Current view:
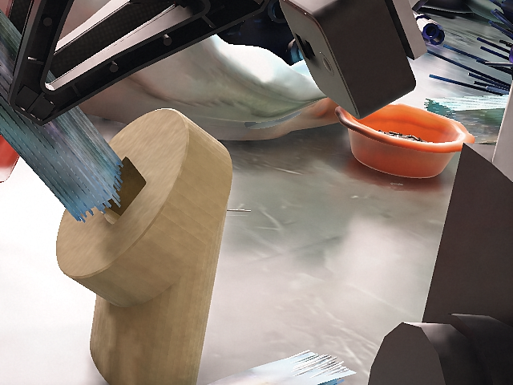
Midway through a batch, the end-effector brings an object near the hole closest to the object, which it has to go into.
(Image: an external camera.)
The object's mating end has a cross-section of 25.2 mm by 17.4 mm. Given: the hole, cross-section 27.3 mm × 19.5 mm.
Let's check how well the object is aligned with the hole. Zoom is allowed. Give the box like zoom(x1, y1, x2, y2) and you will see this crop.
zoom(0, 30, 230, 260)
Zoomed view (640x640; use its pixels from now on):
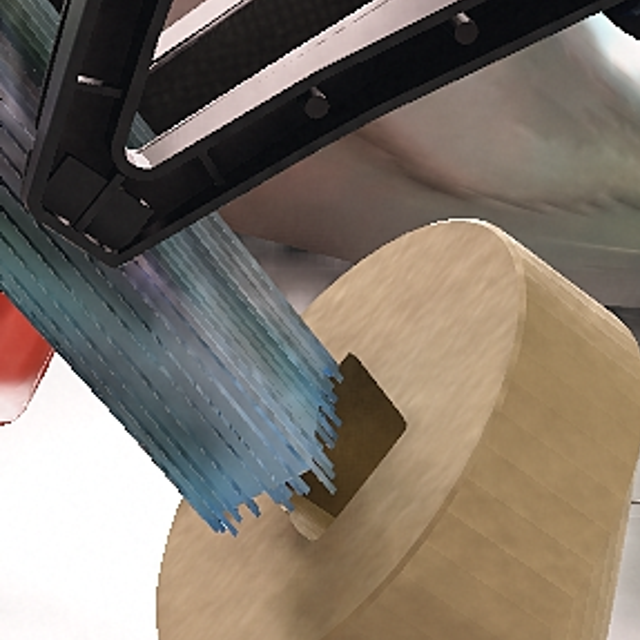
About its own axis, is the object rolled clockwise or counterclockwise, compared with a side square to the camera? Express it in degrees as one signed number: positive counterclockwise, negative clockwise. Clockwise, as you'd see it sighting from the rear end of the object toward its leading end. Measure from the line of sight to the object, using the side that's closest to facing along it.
-26
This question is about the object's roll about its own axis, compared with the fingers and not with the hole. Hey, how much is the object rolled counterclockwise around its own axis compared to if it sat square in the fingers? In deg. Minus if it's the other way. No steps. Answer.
-22
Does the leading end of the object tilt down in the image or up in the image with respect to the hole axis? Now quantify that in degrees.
Down, 15°
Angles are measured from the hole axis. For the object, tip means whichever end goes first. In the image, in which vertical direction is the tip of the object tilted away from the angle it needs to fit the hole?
Down
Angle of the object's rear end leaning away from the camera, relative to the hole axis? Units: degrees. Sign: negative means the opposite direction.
-2
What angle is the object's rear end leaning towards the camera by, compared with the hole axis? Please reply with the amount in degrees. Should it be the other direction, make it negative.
+2
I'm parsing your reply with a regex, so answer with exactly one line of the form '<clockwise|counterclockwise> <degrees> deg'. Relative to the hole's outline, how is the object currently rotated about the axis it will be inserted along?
clockwise 23 deg
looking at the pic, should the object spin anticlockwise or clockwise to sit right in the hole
anticlockwise
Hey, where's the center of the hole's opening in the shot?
(331, 447)
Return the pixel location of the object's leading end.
(287, 463)
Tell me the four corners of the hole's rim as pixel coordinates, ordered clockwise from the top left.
(350, 348), (410, 425), (310, 550), (256, 467)
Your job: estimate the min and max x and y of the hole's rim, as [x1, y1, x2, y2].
[256, 348, 410, 550]
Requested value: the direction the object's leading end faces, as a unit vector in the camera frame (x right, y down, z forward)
[0.51, 0.69, 0.51]
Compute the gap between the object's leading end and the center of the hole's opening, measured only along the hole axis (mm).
3.4 mm
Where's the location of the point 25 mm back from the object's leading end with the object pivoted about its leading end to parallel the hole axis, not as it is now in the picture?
(128, 356)
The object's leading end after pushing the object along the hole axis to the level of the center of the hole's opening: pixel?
(307, 477)
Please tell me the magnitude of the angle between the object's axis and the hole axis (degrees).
15°
